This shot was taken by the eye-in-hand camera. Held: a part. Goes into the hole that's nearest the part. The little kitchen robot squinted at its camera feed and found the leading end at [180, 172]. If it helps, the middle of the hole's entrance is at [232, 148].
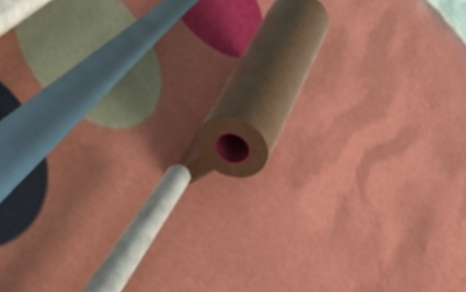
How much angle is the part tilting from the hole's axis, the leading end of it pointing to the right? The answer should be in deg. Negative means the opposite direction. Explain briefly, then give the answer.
Leading end at [180, 172]
30 mm back along its center line: [109, 278]
If it were straight, that would be at [117, 283]
The difference has a component of 9.3 px to the left
At about 6.08 px/mm, that's 9.3 / 6.08 = 1.5 mm
Its tail end leans asin(1.5 / 30) = 3° that way, so its leading end points to the right
So: 3

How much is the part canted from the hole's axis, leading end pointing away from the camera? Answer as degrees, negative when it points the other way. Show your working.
Leading end at [180, 172]
30 mm back along its center line: [109, 278]
If it were straight, that would be at [117, 283]
The difference has a component of 0.1 px nearer to the camera
At about 3.63 px/mm, that's 0.1 / 3.63 = 0.0 mm
Its tail end leans asin(0.0 / 30) = 0° that way
So: 0

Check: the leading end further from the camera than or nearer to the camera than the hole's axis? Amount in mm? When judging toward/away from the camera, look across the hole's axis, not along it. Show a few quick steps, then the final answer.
Leading end at [180, 172], hole at [232, 148]
Gap along the axis ≈ 7.5 mm
Pushed straight in, it lands at [194, 148]
Its miss has a component of 17.7 px further from the camera
Scale that way ≈ 4.0 px/mm
Offset = 17.7 / 4.0 = 4.4 mm
So: further, 4.4 mm

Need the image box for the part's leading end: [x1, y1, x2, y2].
[169, 161, 192, 182]

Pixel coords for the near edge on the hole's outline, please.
[239, 136]

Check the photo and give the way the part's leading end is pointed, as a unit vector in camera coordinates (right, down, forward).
[0.45, -0.66, 0.60]

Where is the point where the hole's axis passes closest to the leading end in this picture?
[219, 172]
